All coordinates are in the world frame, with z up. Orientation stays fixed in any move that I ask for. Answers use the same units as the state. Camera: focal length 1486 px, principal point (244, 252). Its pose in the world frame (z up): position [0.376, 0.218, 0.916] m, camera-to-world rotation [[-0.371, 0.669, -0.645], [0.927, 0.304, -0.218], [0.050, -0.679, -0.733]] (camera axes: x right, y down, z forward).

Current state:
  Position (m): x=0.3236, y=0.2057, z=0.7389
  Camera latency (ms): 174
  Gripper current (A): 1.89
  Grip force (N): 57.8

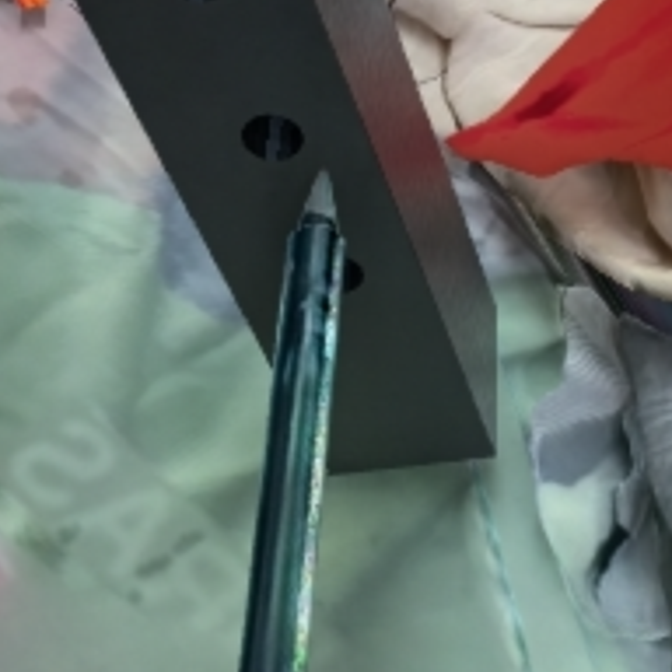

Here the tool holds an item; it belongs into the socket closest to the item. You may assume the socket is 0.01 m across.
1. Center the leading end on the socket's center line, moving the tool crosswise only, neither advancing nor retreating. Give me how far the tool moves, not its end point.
x=0.0023, y=-0.0085, z=-0.0005
